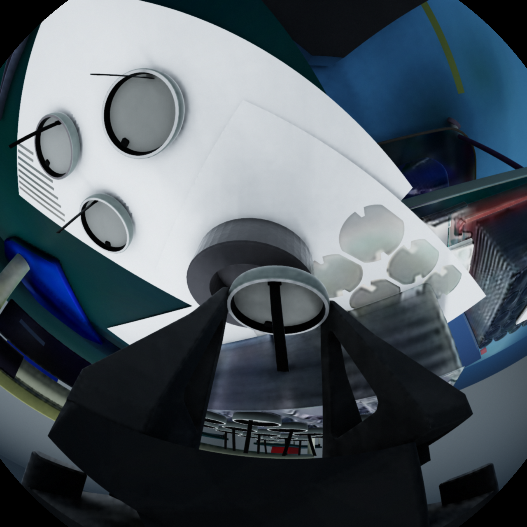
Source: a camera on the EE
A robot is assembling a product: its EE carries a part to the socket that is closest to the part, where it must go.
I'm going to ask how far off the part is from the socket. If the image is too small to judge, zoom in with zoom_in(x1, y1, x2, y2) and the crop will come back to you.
zoom_in(120, 170, 420, 470)
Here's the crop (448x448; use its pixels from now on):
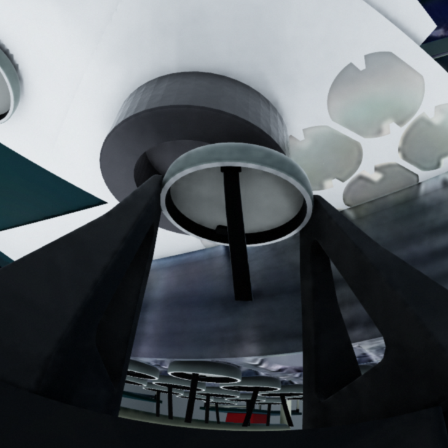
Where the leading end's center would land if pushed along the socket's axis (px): [239, 151]
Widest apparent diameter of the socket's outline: 123 px
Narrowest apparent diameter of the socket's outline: 78 px
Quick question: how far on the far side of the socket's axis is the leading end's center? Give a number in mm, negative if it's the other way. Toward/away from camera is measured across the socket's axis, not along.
-22.2
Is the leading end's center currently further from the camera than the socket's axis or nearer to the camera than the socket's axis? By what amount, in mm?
Nearer, 22.2 mm
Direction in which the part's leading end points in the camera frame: [0.11, -0.71, 0.70]
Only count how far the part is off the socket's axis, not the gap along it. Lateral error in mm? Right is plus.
15.9 mm
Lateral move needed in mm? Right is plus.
-15.9 mm
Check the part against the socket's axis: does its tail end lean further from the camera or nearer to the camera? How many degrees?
Further, 3.3 degrees
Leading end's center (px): [237, 188]
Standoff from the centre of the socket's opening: 17.3 mm
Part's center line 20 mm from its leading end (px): [232, 243]
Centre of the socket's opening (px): [193, 185]
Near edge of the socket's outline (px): [196, 140]
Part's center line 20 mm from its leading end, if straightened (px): [233, 241]
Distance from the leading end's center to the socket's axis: 27.3 mm
